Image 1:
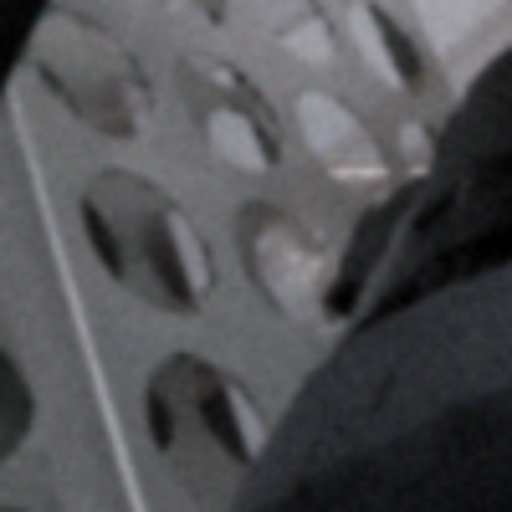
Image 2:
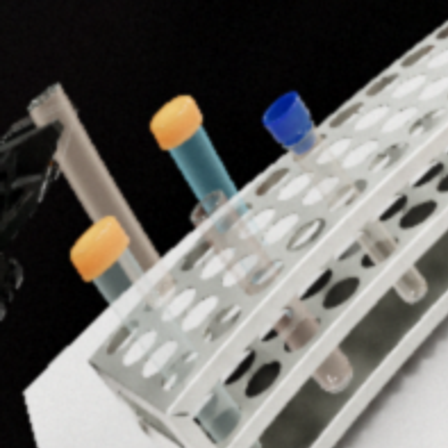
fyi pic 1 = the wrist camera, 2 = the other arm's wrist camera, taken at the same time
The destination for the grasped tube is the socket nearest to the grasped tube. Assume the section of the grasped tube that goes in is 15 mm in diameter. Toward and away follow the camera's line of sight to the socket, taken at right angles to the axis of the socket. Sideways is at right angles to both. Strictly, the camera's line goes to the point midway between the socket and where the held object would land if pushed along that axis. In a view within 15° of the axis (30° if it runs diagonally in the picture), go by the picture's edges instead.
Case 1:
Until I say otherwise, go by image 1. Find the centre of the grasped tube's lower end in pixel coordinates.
(284, 268)

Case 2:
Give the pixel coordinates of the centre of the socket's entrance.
(290, 266)

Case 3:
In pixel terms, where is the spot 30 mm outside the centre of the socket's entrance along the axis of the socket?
(476, 124)

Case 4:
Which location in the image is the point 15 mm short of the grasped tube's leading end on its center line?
(377, 192)

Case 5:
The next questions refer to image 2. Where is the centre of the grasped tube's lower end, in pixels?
(167, 302)

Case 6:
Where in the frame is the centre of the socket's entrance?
(178, 303)

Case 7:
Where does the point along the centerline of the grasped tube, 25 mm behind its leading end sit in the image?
(135, 253)

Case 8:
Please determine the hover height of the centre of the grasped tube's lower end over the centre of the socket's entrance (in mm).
2

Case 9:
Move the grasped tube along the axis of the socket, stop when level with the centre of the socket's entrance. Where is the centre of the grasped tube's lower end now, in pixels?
(170, 306)

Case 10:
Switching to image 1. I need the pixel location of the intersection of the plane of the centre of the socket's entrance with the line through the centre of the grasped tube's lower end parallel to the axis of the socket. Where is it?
(269, 280)

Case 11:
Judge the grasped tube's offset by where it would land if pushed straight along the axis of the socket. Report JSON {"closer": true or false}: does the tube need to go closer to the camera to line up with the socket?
{"closer": false}

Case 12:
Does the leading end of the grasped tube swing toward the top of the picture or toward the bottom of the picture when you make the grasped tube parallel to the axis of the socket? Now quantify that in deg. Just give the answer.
2° up
